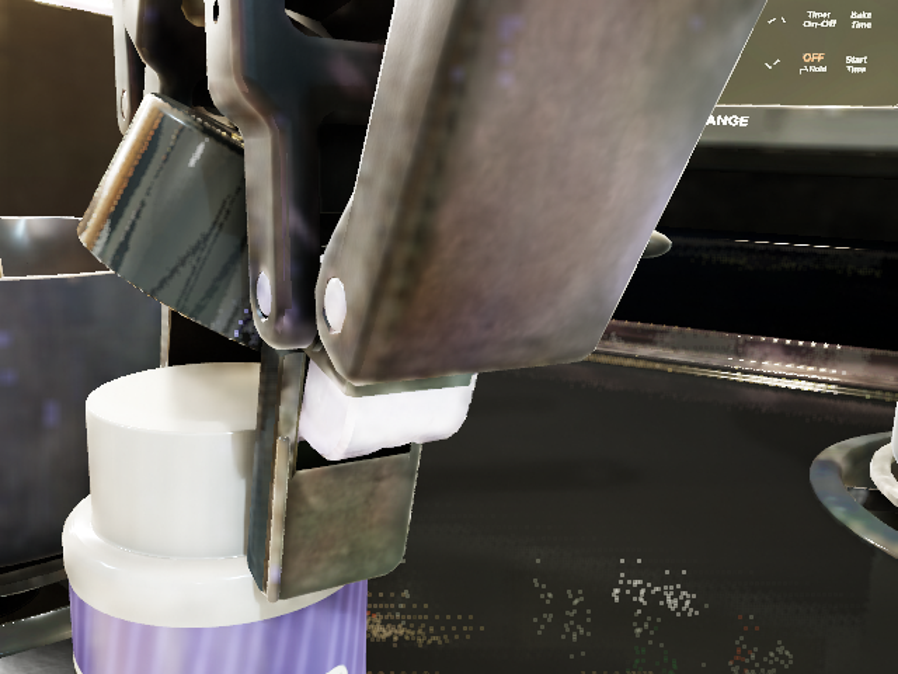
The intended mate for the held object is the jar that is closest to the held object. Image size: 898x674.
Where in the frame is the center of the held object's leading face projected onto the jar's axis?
(218, 293)
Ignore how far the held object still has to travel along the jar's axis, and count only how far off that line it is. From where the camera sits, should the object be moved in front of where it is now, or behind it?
behind
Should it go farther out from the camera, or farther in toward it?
Farther out from the camera, 4.9 mm.
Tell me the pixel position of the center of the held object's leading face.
(227, 299)
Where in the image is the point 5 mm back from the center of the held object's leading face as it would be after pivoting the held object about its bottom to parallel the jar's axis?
(227, 265)
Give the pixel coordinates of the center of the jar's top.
(220, 392)
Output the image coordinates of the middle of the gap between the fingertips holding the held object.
(267, 489)
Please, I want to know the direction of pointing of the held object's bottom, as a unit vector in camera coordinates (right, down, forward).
[-0.49, 0.86, 0.11]
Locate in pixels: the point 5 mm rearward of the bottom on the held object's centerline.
(243, 269)
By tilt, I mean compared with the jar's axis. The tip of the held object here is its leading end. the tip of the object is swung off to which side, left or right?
left
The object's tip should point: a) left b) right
b
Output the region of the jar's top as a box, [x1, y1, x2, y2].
[86, 361, 345, 432]
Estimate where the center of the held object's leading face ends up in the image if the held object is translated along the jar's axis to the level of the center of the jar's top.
(230, 401)
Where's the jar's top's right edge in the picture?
(345, 387)
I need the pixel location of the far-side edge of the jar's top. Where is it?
(220, 361)
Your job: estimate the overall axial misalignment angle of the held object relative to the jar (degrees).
28°
